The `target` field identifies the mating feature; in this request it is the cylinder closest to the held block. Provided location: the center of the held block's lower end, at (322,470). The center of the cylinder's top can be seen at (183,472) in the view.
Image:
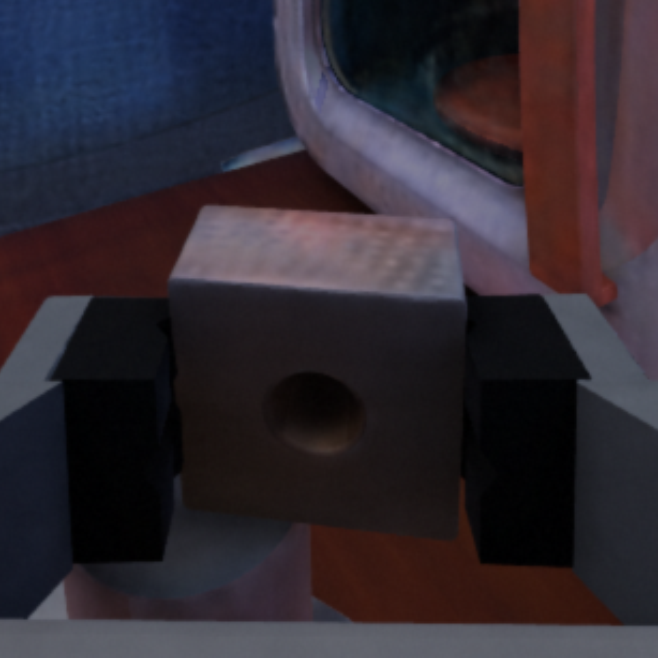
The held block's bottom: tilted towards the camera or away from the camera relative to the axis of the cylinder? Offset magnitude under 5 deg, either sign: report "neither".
neither
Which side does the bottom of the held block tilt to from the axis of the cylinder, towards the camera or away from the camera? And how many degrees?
0 deg
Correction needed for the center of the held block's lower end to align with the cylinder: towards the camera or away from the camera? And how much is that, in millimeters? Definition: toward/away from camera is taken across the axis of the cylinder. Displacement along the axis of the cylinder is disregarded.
2 mm away
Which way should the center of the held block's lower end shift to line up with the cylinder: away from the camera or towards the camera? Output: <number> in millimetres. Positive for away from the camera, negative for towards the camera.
2
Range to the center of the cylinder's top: 10.8 cm
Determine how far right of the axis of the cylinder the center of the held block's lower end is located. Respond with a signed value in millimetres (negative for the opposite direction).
16
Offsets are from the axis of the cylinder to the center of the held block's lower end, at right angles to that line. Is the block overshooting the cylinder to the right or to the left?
right
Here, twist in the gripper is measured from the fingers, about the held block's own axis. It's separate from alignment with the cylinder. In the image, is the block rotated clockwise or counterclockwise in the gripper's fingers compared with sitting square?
clockwise
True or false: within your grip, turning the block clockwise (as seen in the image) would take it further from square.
True
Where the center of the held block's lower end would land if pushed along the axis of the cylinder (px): (322,475)
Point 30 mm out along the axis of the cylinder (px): (166,243)
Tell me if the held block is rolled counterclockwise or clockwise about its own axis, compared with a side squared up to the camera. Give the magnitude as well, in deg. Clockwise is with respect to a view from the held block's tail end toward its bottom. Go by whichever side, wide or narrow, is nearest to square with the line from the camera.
6 deg clockwise
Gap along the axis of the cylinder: 1 mm
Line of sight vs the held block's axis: 44 deg
